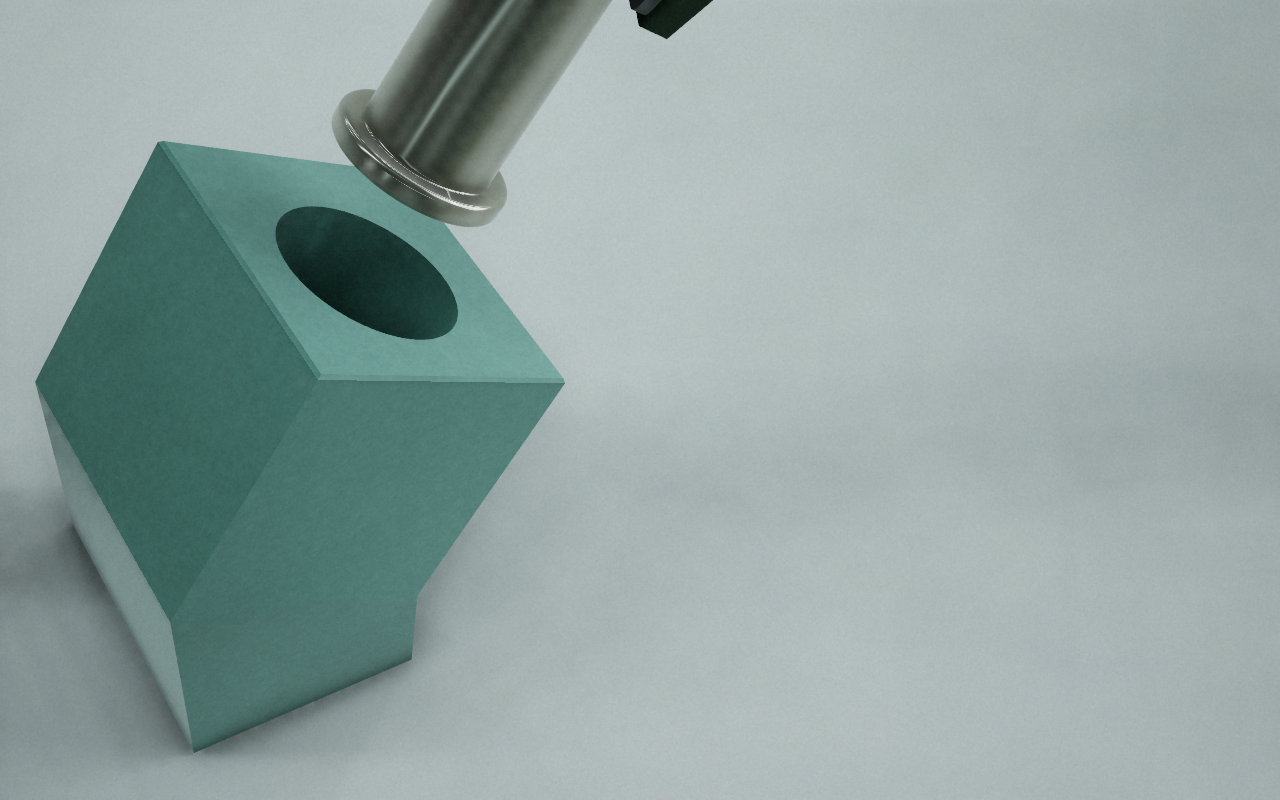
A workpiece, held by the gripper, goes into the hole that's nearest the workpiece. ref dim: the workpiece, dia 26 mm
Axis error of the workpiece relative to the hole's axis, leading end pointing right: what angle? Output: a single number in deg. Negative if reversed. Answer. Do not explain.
-2
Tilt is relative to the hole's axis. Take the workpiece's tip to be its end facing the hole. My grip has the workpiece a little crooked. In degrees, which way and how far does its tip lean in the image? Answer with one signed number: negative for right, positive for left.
2°
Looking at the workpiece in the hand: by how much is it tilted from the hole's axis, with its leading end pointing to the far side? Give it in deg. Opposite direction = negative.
-1
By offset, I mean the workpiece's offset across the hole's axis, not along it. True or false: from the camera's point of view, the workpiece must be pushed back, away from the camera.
False
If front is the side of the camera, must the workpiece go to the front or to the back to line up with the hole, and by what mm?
To the front, 1.7 mm.
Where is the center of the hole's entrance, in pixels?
[368, 271]
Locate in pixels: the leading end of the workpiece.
[414, 167]
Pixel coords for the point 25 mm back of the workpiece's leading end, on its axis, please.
[509, 18]
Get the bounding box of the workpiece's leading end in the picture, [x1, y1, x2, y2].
[329, 106, 495, 229]
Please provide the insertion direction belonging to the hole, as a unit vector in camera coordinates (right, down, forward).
[-0.53, 0.72, 0.45]
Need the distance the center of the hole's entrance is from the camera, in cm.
25.2 cm
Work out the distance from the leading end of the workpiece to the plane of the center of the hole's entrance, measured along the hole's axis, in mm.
16.6 mm
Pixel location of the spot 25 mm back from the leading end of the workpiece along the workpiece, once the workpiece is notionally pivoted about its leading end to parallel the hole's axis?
[504, 16]
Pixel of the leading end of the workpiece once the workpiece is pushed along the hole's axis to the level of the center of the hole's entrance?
[359, 259]
